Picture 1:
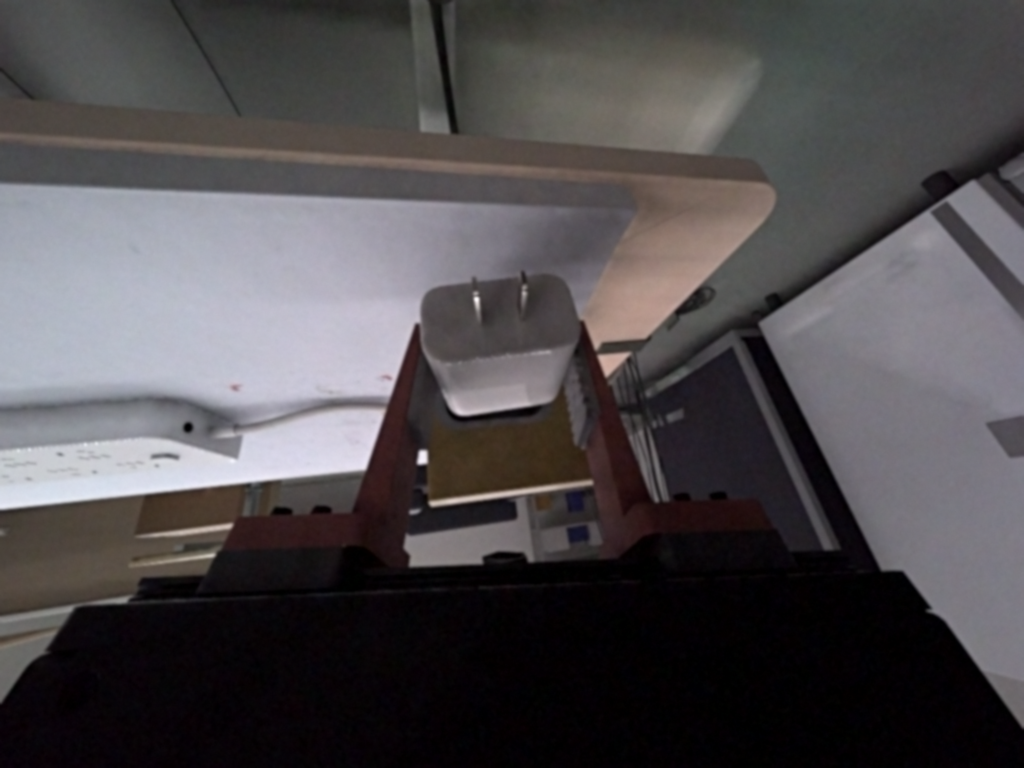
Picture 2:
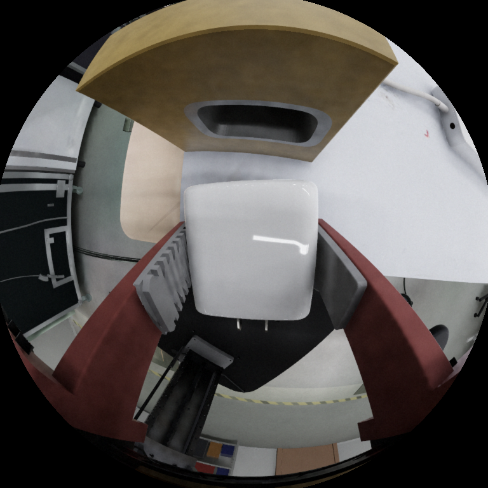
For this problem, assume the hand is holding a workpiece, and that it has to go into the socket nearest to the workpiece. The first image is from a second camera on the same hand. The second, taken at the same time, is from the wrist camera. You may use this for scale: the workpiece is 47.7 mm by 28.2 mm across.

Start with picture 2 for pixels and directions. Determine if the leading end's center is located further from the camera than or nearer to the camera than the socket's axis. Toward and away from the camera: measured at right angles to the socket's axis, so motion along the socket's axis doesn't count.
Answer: Nearer

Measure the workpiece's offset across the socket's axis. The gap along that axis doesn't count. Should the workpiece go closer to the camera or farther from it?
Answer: Farther

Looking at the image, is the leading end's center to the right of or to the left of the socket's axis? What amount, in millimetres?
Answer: Right, 0.8 mm

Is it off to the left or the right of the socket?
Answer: right

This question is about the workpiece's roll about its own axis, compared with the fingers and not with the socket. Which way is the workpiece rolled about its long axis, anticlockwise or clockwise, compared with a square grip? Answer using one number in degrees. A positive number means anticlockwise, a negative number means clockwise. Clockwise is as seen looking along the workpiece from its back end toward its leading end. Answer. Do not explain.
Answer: 8

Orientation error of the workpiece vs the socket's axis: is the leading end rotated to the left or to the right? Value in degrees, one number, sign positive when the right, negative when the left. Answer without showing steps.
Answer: -10

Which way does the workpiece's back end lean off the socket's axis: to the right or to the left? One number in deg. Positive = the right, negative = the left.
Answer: 10
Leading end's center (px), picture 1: [501, 381]
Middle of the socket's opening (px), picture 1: [493, 390]
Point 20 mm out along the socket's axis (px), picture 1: [499, 374]
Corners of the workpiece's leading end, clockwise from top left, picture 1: [445, 361], [547, 347], [560, 401], [450, 418]
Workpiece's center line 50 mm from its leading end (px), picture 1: [499, 310]
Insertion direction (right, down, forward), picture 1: [-0.18, 0.40, 0.90]
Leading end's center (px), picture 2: [250, 184]
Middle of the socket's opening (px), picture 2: [257, 124]
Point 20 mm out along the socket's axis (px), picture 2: [251, 163]
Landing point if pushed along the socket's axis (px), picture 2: [260, 115]
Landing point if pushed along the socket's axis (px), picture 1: [492, 405]
